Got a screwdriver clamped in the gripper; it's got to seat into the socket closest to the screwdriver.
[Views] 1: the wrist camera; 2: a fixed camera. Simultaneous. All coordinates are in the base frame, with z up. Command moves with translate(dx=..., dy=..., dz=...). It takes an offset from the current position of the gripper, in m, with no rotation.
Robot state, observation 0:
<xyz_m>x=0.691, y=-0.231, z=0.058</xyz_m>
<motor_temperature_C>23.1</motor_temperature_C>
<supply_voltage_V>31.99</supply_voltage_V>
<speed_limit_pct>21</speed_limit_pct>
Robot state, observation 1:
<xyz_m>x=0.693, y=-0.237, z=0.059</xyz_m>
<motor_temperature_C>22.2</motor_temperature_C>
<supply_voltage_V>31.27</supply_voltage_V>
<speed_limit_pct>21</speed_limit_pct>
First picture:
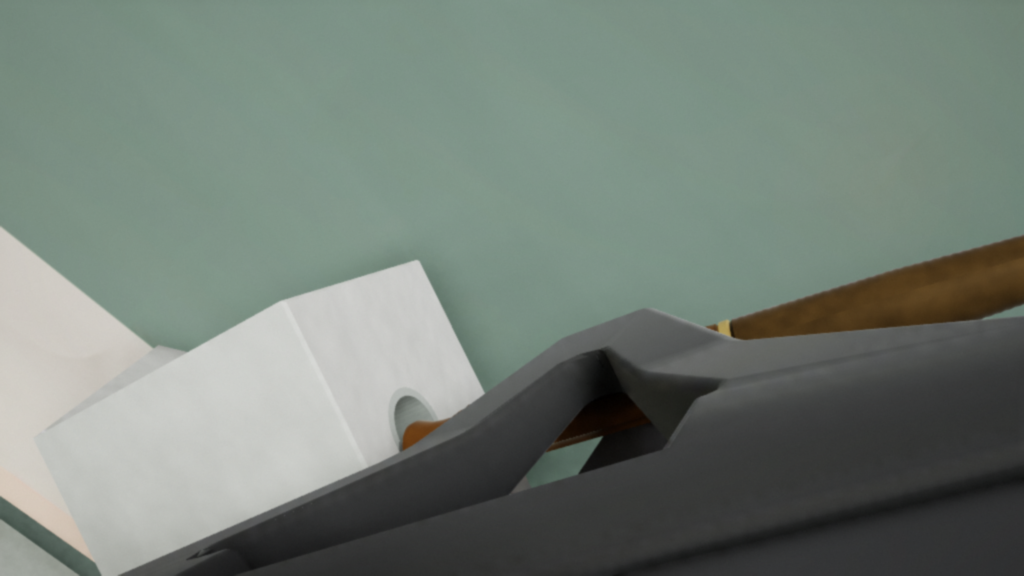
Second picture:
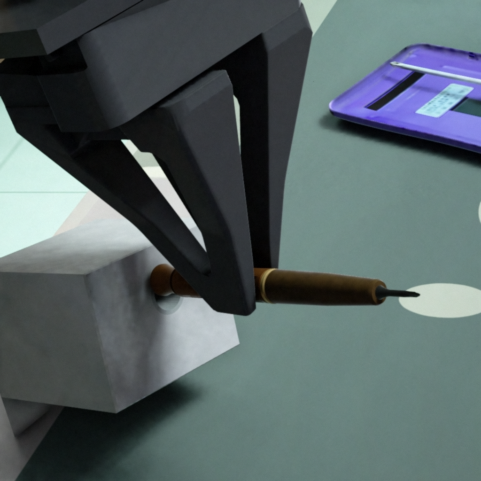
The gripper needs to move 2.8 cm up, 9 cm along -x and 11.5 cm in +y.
translate(dx=-0.090, dy=0.115, dz=0.028)

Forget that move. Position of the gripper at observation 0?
x=0.691, y=-0.231, z=0.058
